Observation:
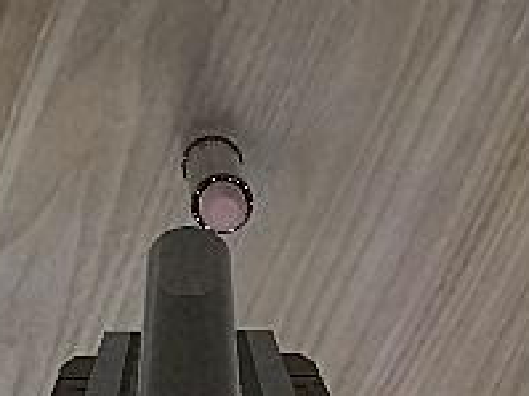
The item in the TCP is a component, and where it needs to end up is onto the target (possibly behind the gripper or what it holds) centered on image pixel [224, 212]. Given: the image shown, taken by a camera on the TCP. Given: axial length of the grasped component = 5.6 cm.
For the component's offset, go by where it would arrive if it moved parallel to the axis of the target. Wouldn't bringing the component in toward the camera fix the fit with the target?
Yes
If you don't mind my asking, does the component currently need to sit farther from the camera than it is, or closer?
closer
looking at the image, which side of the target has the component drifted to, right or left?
left
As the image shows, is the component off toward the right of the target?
No
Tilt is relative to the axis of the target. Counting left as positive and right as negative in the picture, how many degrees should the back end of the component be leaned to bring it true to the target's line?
-4°
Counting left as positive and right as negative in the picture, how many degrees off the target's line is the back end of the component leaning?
4°
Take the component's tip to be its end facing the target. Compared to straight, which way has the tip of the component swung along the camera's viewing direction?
Toward the camera
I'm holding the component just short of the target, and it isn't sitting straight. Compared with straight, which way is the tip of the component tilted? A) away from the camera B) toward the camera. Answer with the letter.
B
